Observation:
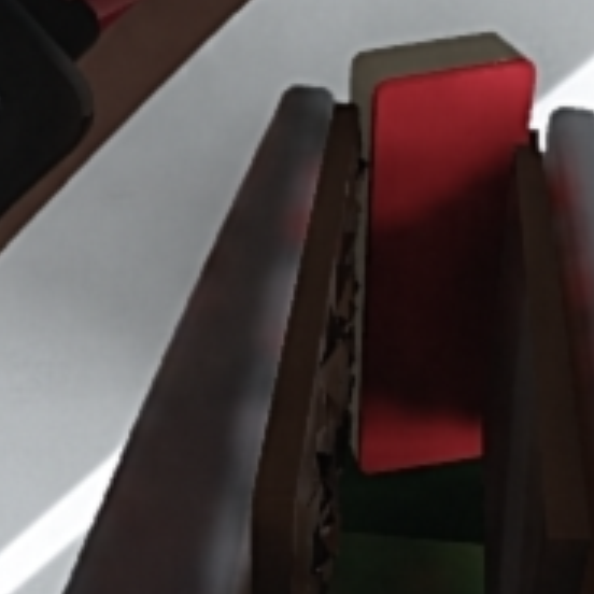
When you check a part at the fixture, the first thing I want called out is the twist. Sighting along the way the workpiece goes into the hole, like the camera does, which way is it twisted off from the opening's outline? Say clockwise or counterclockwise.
counterclockwise
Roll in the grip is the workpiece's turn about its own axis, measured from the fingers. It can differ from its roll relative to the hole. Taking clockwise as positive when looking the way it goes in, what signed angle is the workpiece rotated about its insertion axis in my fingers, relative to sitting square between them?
-15°
